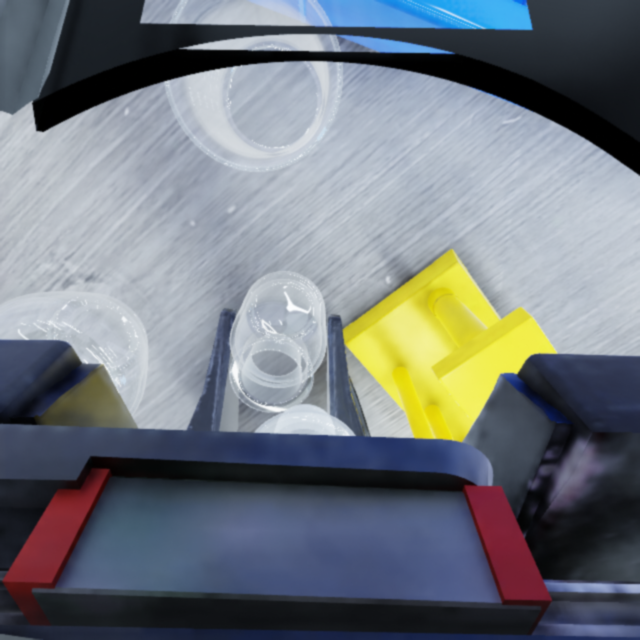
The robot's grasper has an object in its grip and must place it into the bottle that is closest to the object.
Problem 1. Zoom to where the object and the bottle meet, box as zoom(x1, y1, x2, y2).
zoom(210, 320, 400, 510)
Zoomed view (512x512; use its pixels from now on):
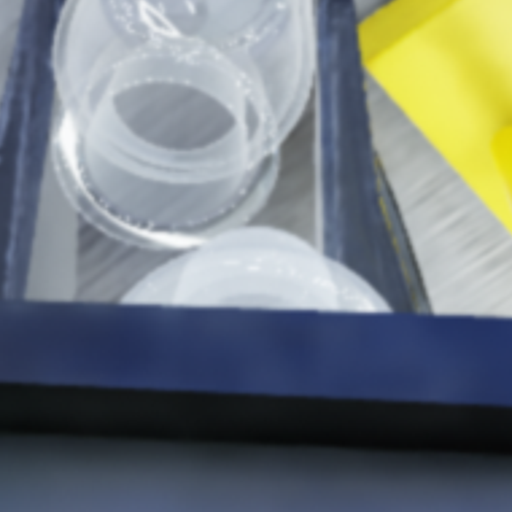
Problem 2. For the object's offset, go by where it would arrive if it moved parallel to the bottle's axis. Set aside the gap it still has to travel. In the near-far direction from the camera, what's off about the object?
It's too far from the camera.
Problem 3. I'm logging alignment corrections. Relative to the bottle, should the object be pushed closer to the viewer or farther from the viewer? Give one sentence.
It should be pushed closer to the viewer.
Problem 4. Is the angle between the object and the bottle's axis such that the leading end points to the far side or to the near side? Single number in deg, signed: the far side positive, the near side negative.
5
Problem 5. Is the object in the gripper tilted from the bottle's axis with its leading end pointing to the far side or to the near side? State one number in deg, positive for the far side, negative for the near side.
5
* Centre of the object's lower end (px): [256, 296]
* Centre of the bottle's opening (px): [165, 156]
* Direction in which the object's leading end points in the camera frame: [-0.02, -0.30, 0.95]
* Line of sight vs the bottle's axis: 30 deg
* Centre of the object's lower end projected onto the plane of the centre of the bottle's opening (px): [258, 231]
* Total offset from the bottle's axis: 18.6 mm
